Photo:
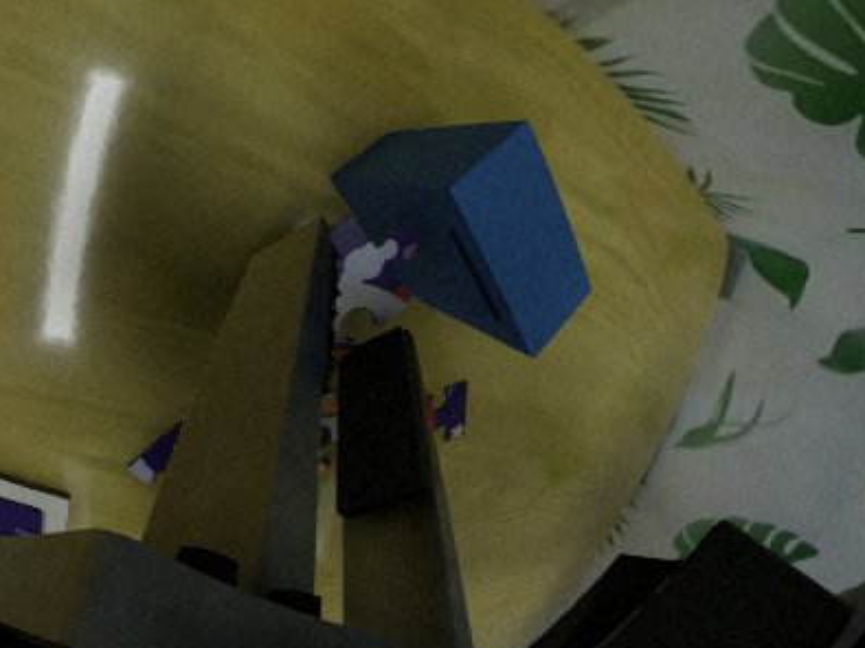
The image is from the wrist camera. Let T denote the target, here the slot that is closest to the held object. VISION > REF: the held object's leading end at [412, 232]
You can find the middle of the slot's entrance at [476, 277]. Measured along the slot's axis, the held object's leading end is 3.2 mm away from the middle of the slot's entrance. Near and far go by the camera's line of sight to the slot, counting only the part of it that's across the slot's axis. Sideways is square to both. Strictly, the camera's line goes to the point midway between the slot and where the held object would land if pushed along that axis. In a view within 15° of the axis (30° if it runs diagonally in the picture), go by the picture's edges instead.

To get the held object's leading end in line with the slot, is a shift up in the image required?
no

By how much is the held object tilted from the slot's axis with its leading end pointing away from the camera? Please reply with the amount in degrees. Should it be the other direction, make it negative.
-5

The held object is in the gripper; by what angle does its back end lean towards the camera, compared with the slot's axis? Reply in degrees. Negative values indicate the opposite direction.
-5
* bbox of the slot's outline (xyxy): [445, 225, 503, 322]
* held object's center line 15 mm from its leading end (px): [368, 270]
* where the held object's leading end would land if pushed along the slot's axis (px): [421, 225]
